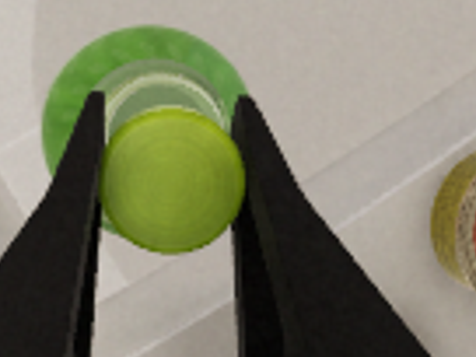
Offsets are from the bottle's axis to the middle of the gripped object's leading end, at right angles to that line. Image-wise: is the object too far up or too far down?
Too far down
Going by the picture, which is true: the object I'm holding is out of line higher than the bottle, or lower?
lower
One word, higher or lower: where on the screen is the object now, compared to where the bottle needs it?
lower
